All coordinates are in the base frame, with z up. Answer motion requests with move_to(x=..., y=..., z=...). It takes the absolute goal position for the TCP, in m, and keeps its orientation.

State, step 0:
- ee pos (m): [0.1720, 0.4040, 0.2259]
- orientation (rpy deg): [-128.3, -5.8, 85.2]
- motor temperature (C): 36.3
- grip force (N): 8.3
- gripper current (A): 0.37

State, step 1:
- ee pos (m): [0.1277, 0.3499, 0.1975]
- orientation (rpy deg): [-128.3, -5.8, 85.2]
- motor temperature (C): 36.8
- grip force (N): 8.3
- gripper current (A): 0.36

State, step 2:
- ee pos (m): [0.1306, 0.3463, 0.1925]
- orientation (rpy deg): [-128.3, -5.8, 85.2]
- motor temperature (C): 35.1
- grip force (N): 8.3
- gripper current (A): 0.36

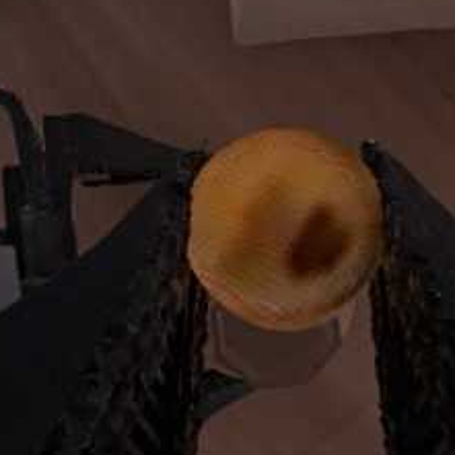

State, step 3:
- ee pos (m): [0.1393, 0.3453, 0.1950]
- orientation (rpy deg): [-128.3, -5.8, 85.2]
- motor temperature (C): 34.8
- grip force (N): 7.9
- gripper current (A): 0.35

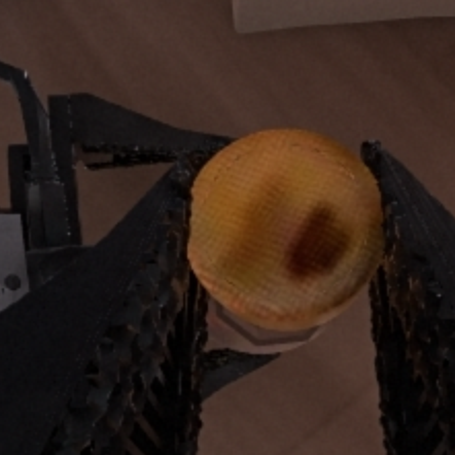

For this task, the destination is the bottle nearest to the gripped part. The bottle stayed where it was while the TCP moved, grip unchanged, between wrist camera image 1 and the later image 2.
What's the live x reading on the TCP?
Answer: 0.1393
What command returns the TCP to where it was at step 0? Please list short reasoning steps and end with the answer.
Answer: Now at [0.1393, 0.3453, 0.1950]
Move by [0.0327, 0.0587, 0.0309]
x: 0.1393 + 0.0327 = 0.1720
y: 0.3453 + 0.0587 = 0.4040
z: 0.1950 + 0.0309 = 0.2259
So: move_to(x=0.1720, y=0.4040, z=0.2259)
